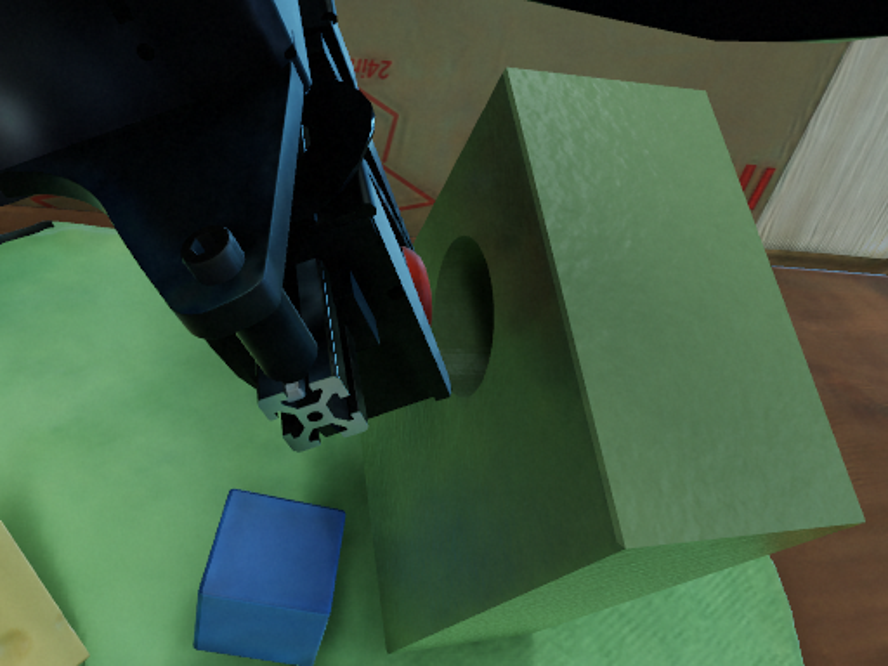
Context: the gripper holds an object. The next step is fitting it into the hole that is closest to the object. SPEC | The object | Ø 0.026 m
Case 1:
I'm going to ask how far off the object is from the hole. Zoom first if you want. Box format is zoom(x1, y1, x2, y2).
zoom(280, 100, 650, 470)
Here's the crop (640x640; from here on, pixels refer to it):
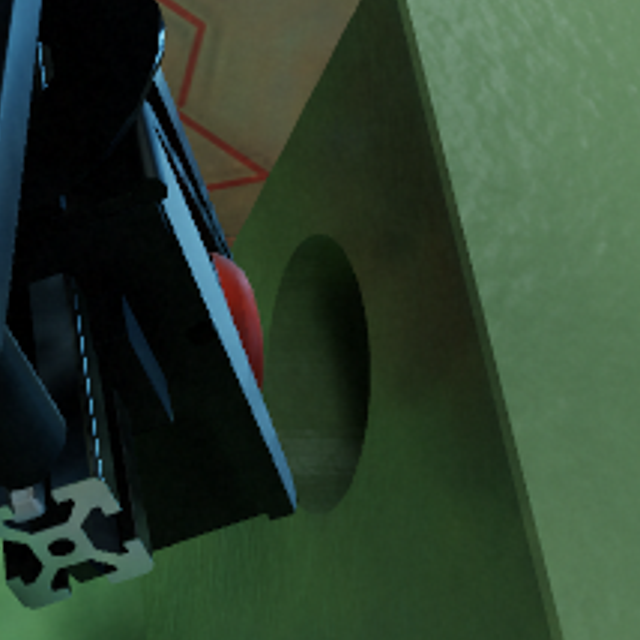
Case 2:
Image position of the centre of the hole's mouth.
[314, 374]
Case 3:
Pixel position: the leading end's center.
[258, 334]
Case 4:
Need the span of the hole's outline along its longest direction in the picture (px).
280
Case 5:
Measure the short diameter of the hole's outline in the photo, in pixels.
103
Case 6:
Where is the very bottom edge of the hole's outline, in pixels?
[312, 514]
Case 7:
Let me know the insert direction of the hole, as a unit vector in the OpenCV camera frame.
[0.94, 0.00, 0.35]
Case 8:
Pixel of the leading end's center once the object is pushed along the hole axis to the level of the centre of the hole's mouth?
[343, 335]
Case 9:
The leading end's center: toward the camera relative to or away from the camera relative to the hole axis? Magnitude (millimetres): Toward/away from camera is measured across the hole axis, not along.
8.6 mm toward
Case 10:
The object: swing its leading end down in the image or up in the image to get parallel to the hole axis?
down
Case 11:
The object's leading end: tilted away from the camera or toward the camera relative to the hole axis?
toward
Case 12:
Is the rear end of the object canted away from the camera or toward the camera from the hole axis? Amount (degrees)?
11 deg away
